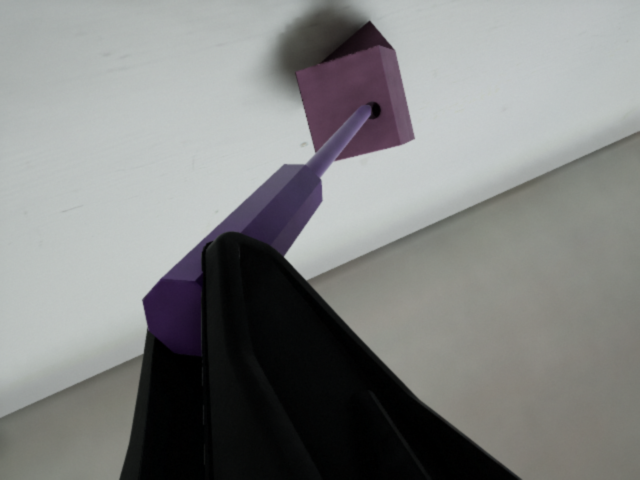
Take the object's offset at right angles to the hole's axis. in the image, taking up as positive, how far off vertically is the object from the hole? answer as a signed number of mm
+1.8 mm

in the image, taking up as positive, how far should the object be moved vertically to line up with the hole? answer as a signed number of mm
-1.8 mm

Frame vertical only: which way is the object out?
Toward the top

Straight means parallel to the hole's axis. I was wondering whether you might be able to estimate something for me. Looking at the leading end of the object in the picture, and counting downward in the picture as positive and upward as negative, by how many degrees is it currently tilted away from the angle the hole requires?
-9°

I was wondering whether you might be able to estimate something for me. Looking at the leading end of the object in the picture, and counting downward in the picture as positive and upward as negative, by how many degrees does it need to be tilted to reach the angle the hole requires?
+9°

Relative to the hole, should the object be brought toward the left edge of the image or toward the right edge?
It should be brought toward the right edge.

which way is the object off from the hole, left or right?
left

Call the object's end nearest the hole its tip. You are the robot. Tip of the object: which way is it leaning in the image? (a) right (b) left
b
